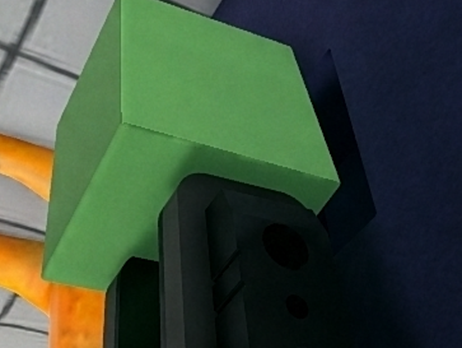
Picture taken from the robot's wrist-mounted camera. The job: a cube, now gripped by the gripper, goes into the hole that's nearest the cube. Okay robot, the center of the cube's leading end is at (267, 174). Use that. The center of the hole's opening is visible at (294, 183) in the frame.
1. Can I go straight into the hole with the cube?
Not yet. Twist the cube 6.1 degrees clockwise, as seen from its back end. Then push it straight in.
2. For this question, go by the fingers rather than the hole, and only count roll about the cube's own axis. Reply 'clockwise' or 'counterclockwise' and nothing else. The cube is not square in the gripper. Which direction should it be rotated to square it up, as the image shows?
clockwise
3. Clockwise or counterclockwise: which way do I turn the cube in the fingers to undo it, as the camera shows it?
clockwise
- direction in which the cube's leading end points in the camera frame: [0.89, 0.30, 0.35]
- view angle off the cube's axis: 63.2 degrees
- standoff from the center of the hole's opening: 6 mm
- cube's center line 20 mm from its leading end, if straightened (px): (168, 145)
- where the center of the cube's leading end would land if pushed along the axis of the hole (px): (293, 182)
